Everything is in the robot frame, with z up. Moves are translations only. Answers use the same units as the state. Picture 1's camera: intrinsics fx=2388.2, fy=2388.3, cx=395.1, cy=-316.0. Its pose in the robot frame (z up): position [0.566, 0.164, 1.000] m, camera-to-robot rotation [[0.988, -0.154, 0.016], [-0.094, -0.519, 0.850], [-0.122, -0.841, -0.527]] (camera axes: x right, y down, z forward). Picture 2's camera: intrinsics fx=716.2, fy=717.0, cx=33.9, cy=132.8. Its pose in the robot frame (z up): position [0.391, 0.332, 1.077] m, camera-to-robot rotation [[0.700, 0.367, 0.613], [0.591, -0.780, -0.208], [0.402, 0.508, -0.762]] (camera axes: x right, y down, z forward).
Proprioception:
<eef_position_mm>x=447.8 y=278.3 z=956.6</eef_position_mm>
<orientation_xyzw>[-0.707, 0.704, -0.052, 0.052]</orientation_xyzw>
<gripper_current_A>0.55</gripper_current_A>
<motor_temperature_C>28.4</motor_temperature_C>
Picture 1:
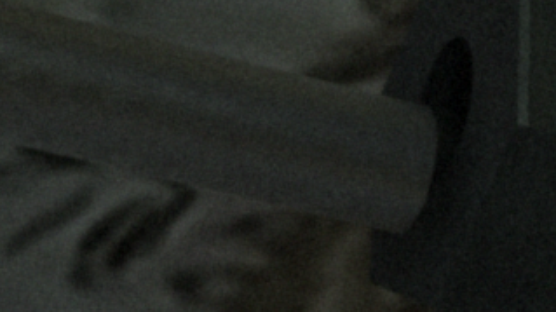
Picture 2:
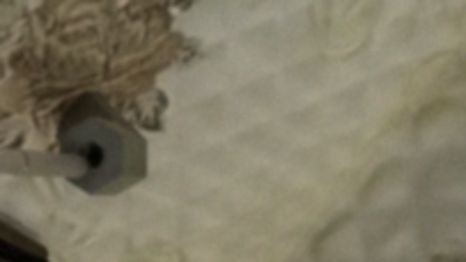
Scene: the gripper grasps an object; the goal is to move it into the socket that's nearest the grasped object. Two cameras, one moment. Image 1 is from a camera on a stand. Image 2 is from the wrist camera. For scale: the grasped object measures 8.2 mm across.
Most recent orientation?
[-0.707, 0.704, -0.052, 0.052]
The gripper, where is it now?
x=447.8 y=278.3 z=956.6
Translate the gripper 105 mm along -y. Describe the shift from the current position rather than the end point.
x=0.0 y=-105.0 z=0.0
